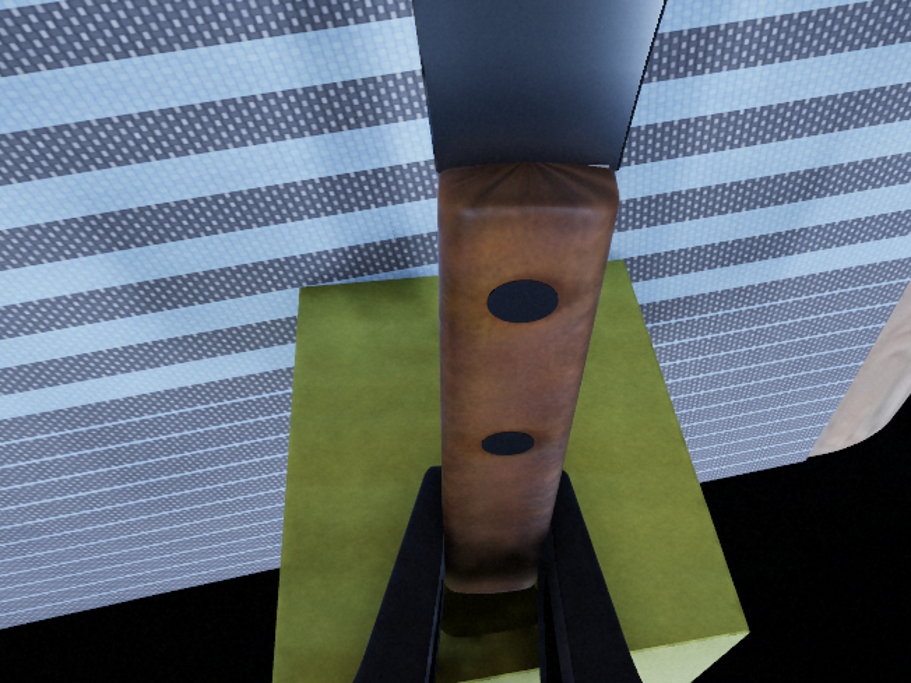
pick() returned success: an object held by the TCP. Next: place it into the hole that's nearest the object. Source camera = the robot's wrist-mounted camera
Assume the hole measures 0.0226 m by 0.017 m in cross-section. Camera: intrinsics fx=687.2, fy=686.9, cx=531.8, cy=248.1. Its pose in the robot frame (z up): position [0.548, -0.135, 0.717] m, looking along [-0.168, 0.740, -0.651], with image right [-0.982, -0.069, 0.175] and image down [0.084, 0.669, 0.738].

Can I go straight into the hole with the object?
Not yet. Twist the object 6° counterclockwise, as seen from its rear end. Then guide it straight in.
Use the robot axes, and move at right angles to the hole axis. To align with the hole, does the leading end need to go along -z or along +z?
+z
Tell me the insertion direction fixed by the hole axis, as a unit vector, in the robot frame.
[0.00, 1.00, 0.00]
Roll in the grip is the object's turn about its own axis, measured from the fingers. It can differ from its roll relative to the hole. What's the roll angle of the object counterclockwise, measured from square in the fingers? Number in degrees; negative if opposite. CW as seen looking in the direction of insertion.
2
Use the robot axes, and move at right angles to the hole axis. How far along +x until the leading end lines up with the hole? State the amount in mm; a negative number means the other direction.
-1.1
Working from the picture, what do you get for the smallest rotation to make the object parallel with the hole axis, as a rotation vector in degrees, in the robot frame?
[1, 0, 0]
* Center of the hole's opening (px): [496, 581]
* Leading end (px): [489, 562]
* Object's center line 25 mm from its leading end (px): [493, 513]
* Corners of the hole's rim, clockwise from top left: [431, 543], [547, 526], [564, 621], [438, 642]
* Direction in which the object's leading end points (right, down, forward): [-0.07, 0.65, 0.75]
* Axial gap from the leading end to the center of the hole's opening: 3.9 mm
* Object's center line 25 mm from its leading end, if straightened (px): [492, 510]
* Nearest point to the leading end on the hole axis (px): [496, 574]
